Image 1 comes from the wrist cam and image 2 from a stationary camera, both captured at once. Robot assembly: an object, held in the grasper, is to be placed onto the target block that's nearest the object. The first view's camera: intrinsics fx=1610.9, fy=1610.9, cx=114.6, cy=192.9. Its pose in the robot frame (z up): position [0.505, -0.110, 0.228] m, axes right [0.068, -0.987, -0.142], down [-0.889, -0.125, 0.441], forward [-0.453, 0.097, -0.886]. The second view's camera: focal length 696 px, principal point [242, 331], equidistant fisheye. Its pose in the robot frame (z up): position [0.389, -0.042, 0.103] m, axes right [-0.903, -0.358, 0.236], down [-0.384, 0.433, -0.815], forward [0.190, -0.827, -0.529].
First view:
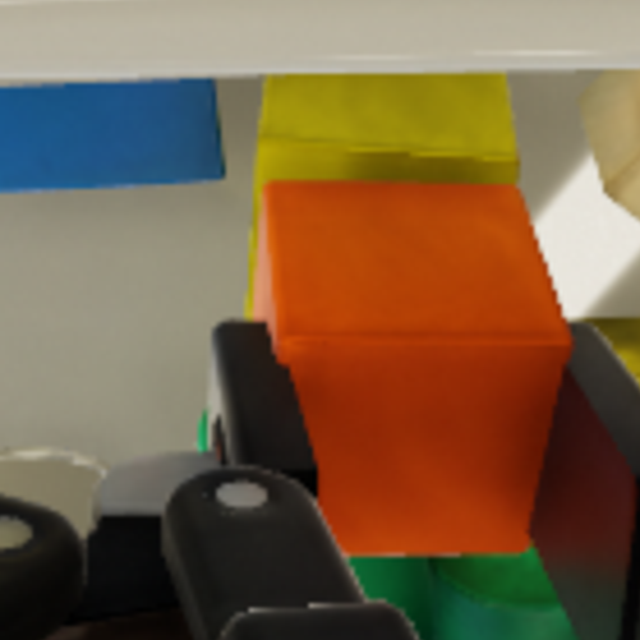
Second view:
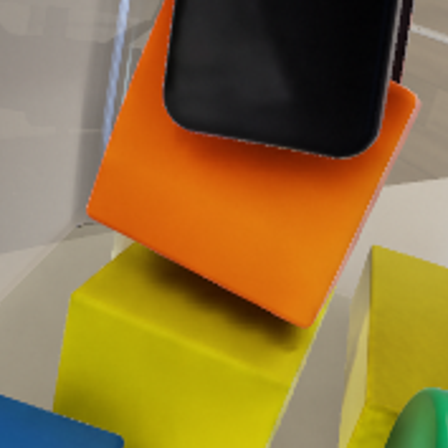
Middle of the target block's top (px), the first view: [377, 263]
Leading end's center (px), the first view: [377, 286]
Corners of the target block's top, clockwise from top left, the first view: [253, 140], [525, 158], [495, 380], [242, 359]
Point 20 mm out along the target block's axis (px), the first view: [377, 352]
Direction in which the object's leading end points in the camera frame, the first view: [-0.02, -0.56, 0.83]
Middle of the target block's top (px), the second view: [217, 282]
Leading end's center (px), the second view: [226, 247]
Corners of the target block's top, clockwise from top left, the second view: [66, 290], [164, 213], [340, 277], [291, 380]
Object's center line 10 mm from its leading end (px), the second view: [256, 180]
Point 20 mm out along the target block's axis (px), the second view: [252, 147]
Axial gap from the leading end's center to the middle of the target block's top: 6 mm
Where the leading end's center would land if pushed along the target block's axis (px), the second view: [217, 282]
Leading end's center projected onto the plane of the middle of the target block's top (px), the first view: [377, 263]
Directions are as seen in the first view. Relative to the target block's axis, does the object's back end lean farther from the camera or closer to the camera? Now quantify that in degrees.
8 degrees farther
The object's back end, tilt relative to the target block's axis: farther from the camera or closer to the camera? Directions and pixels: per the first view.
Farther
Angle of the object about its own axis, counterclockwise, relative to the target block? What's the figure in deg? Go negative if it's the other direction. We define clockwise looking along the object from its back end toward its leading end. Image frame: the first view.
-1
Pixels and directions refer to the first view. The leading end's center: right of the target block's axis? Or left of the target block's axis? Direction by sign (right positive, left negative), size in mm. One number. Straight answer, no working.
0
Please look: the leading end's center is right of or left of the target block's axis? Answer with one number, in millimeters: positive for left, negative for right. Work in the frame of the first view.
0
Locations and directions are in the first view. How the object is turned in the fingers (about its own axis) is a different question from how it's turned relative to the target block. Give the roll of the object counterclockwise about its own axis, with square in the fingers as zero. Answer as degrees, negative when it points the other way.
0
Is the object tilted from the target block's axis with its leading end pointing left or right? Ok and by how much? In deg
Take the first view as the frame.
9 degrees left
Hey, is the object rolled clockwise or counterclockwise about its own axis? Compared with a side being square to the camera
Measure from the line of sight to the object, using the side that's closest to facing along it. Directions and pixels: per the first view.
Clockwise
